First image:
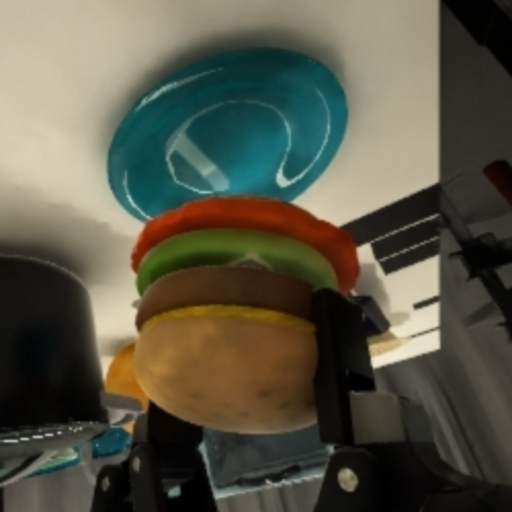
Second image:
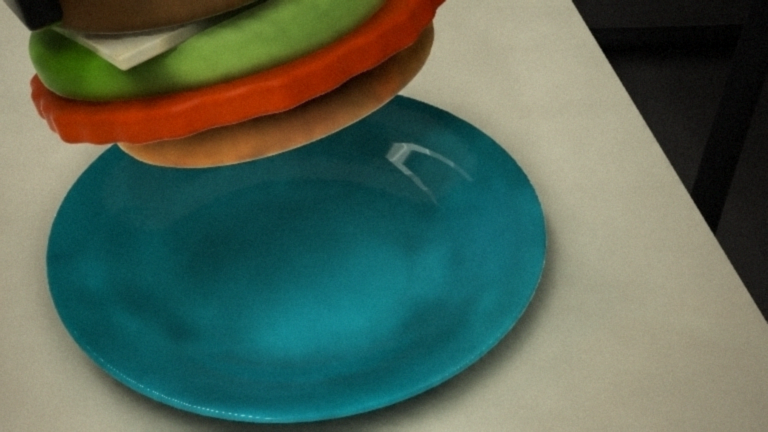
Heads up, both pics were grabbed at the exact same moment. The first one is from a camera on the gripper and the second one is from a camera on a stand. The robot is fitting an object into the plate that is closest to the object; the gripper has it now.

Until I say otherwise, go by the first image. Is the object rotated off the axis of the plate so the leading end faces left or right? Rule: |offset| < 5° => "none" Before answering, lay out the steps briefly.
Leading end at [249, 243]
50 mm back along its center line: [240, 376]
If it were straight, that would be at [293, 375]
The difference has a component of 49.1 px left
At about 3.13 px/mm, that's 49.1 / 3.13 = 15.7 mm
Its tail end leans asin(15.7 / 50) = 18° that way, so its leading end points right
Final answer: right
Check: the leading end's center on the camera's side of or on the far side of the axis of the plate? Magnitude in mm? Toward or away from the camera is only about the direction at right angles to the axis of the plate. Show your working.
The first image: leading end at [249, 243], plate at [228, 170]
The second image: leading end at [279, 92], plate at [291, 238]
Let g be the gap along the axis, d the offset away from the first image's camera, and s the offset to the right in the first image
s ≈ -0.9 mm
In the first image it looks 28.4 mm out along the axis: 0.79 g + 0.61 d = 28.4
In the second image it looks 26.8 mm out along the axis: 0.78 g - 0.62 d - 0.09 s = 26.8
Solving: g = 35.1 mm, d = 1.1 mm
Final answer: far side, 1.1 mm
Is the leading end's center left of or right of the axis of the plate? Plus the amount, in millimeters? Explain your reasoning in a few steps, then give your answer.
Leading end at [249, 243], plate at [228, 170]
Gap along the axis ≈ 35.0 mm
Pushed straight in, it lands at [226, 172]
Its miss has a component of 2.3 px left
Scale that way ≈ 2.4 px/mm
Offset = 2.3 / 2.4 = 1.0 mm
Final answer: left, 1.0 mm
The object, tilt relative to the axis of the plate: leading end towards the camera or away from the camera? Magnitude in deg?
away, 9°
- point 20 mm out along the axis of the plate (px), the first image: [241, 209]
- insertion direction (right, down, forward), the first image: [-0.23, -0.87, 0.44]
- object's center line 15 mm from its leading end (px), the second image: [252, 19]
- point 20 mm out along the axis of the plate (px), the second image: [288, 156]
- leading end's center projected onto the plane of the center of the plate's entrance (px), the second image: [286, 241]
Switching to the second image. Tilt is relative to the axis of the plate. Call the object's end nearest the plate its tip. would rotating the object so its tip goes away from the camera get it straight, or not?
yes
